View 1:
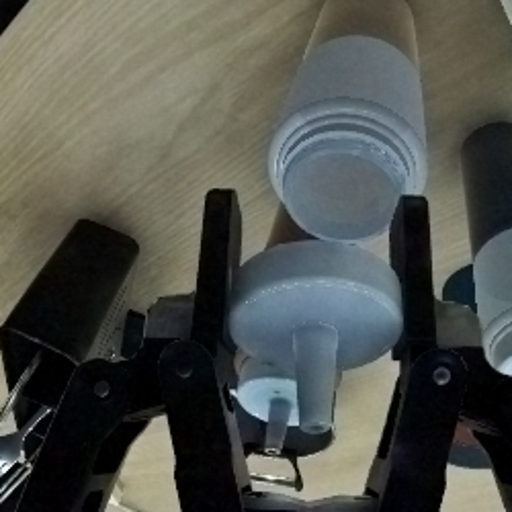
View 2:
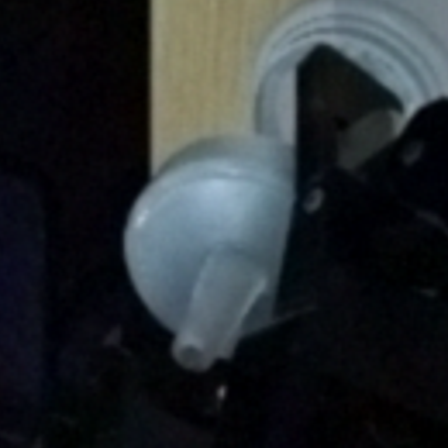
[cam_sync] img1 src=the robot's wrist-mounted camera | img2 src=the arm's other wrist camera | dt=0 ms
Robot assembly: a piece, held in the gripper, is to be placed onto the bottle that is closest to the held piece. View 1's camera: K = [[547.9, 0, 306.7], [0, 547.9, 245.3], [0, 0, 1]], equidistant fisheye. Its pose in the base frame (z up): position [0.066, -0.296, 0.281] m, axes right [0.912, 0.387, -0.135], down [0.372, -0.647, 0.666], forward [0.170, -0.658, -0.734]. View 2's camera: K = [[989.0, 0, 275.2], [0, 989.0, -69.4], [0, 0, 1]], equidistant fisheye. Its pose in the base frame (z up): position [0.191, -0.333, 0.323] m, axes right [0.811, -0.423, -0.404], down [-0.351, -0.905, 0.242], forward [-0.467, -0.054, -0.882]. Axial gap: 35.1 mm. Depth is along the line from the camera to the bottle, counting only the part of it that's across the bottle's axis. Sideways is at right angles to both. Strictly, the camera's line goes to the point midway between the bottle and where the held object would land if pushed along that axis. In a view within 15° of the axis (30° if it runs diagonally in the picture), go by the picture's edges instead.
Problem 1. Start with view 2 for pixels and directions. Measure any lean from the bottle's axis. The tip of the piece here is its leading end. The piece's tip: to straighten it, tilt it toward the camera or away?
Toward, by 6°.

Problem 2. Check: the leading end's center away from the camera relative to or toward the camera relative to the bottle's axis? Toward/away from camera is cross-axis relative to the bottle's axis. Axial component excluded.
away

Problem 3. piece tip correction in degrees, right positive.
7

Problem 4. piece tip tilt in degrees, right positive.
-7

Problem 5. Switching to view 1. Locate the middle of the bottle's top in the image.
[342, 199]

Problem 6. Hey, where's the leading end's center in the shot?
[315, 295]

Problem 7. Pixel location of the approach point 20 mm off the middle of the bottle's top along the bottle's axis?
[336, 247]

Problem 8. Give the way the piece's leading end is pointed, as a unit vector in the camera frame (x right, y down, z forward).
[0.01, -0.75, 0.66]

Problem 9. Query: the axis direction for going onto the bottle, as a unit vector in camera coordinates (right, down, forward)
[0.13, -0.67, 0.73]

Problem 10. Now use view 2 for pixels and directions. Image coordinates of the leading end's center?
[254, 237]

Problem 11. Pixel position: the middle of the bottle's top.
[330, 132]

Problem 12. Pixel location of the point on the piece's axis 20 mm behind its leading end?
[219, 302]

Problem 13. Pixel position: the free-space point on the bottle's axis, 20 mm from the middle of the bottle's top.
[290, 178]

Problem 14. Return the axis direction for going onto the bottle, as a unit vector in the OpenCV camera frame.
[0.40, -0.24, 0.88]

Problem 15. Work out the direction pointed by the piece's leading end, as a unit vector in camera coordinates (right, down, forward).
[0.25, -0.24, 0.94]

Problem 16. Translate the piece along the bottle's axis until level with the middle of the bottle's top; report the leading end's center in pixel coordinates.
[328, 149]

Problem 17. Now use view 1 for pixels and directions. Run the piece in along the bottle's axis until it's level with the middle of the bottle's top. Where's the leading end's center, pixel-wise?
[331, 204]

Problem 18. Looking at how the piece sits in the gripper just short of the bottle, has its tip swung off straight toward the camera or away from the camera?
Its tip has swung 6° toward the camera.

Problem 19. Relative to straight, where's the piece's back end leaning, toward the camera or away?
It's leaning away from the camera.

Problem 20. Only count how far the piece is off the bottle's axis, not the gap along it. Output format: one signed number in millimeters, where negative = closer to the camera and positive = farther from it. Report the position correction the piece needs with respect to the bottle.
-2.5

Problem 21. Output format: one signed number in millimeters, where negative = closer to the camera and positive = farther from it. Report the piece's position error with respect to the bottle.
2.5
